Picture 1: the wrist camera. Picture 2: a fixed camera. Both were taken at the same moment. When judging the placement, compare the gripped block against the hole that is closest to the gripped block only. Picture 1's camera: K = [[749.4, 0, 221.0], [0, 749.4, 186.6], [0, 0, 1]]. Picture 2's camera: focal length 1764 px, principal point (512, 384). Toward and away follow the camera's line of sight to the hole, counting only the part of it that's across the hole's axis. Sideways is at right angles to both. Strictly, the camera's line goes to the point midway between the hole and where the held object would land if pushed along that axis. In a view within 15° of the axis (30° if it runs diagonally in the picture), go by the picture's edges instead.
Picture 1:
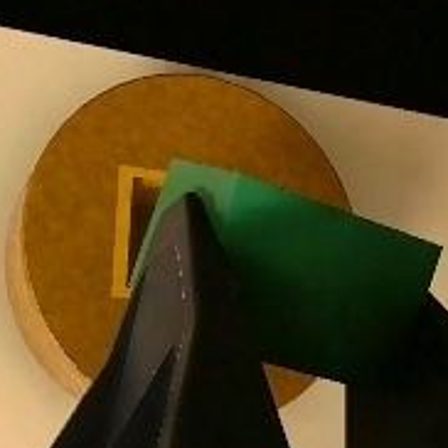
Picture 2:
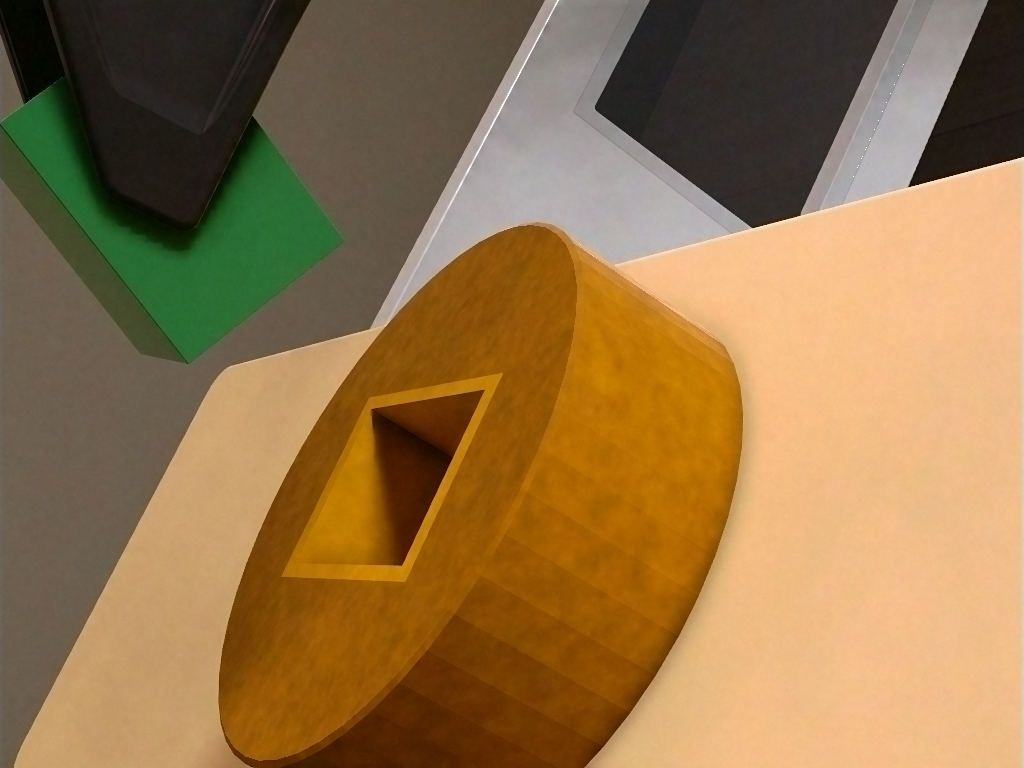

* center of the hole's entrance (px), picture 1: (206, 239)
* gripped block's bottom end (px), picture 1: (236, 248)
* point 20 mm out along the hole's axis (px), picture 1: (238, 220)
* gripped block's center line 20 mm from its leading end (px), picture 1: (276, 268)
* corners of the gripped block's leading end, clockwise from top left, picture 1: (172, 157), (336, 215), (296, 332), (128, 284)
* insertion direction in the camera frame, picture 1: [-0.38, 0.27, 0.88]
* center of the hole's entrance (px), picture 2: (385, 480)
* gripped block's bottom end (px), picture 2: (236, 300)
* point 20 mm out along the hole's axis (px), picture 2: (271, 414)
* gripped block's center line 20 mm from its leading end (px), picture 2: (146, 183)
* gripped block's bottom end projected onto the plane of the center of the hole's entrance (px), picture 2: (432, 419)
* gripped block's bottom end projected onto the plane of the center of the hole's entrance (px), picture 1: (180, 276)
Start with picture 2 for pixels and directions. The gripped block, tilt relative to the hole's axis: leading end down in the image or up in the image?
down
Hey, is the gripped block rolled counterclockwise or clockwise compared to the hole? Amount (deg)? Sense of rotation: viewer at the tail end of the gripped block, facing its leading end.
11° clockwise
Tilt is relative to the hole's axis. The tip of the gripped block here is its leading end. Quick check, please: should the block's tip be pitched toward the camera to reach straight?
No
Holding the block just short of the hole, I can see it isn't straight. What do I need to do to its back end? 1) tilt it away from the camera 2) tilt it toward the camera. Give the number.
2
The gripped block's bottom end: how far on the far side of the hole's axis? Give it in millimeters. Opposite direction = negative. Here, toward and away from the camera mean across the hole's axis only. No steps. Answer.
-4
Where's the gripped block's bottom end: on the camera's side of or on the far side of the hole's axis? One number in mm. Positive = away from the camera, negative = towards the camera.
-4
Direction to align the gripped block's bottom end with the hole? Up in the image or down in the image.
down
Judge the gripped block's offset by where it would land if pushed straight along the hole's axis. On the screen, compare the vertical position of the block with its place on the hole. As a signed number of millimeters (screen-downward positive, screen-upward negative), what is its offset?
-11 mm
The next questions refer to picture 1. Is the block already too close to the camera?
Yes
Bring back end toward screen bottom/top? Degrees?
Toward screen top, 18°
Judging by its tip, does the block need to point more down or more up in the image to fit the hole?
down
